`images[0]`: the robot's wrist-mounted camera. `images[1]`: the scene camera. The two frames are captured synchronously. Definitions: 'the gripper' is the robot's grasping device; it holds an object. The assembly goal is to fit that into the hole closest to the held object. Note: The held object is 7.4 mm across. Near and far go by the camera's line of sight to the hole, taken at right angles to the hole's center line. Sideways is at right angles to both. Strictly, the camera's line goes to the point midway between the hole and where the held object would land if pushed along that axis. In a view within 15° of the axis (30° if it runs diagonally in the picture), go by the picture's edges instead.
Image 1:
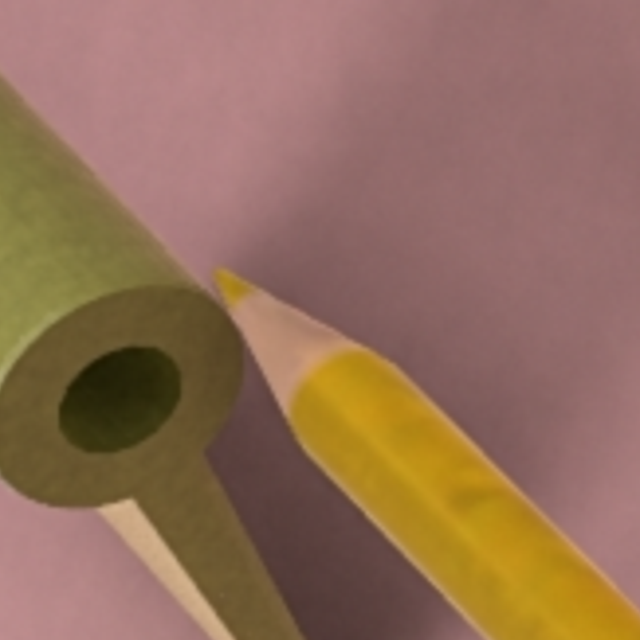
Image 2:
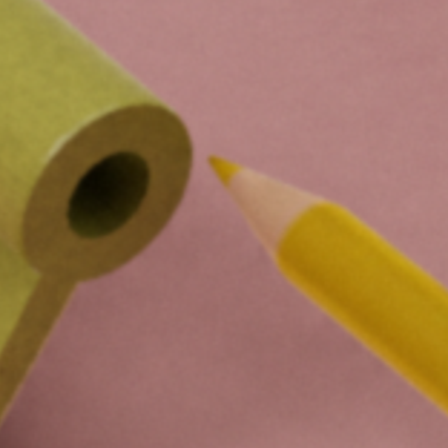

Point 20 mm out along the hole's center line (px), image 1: (304, 600)
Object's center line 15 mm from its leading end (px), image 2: (325, 252)
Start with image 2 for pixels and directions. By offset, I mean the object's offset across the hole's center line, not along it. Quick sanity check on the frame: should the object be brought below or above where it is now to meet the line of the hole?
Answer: Below
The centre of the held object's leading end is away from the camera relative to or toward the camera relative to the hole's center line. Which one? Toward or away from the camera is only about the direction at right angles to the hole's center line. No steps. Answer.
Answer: Away
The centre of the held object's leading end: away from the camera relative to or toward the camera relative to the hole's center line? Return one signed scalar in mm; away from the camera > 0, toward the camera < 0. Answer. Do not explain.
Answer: 6.8
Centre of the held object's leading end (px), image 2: (211, 158)
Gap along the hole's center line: 0.3 mm
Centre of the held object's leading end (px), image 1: (217, 272)
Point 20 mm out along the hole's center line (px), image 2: (258, 331)
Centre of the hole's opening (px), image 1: (121, 400)
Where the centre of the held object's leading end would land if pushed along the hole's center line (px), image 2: (208, 156)
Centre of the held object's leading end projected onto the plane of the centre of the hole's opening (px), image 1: (214, 269)
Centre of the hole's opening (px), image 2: (108, 195)
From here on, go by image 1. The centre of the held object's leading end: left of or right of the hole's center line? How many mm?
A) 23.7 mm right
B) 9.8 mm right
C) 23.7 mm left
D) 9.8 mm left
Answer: B
